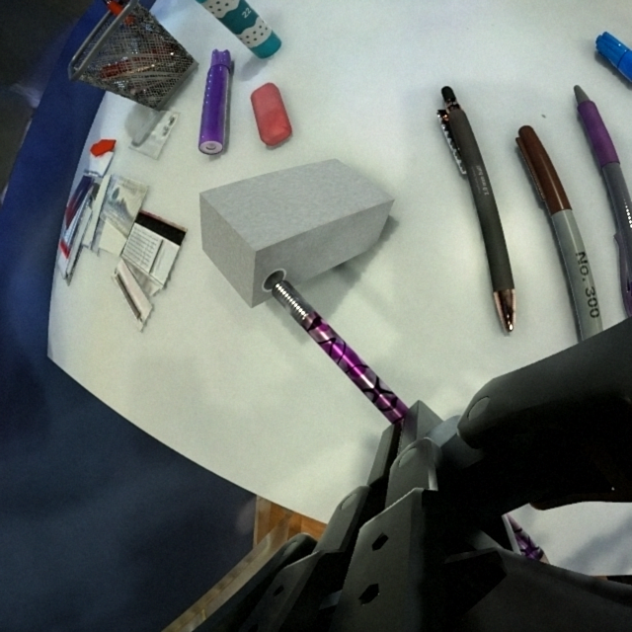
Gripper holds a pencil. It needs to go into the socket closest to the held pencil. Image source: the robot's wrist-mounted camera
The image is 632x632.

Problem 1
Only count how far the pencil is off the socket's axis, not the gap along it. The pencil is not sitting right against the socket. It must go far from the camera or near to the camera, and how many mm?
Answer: Near to the camera, by 4 mm.
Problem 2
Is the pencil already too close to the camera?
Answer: No
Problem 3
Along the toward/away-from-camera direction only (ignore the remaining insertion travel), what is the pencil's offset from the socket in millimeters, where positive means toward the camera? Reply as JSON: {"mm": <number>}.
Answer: {"mm": -4}
